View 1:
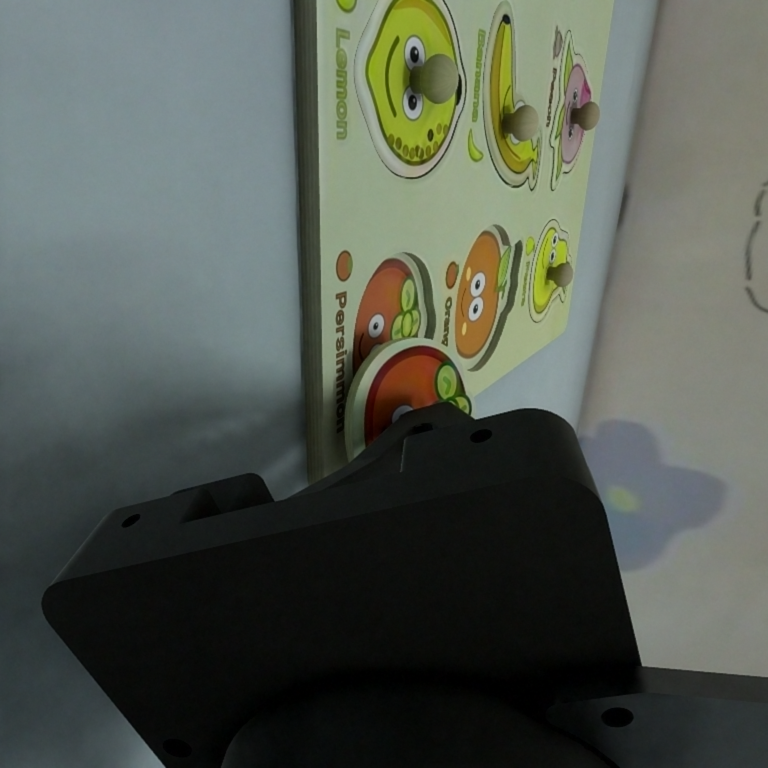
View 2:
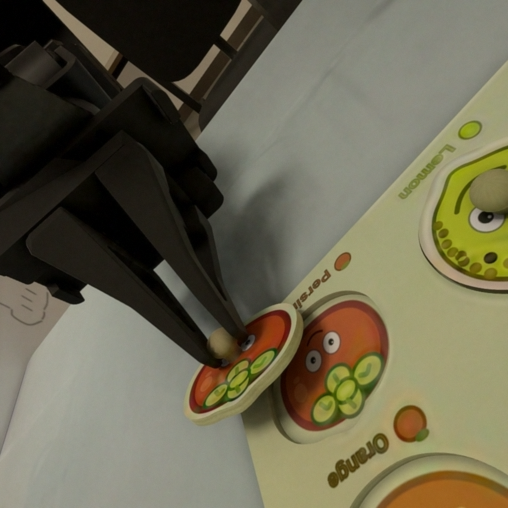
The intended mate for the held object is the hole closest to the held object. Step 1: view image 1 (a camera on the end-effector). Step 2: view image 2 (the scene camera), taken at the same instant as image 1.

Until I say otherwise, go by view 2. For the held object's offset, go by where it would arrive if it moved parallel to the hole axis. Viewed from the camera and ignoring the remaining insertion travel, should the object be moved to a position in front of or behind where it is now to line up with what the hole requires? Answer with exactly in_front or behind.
in_front

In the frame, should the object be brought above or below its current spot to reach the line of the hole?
Above

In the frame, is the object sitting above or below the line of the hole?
Below

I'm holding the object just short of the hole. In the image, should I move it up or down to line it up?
up

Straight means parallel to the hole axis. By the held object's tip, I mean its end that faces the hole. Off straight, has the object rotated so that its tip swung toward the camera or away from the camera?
Toward the camera

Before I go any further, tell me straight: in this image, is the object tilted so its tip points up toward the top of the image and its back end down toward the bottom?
No
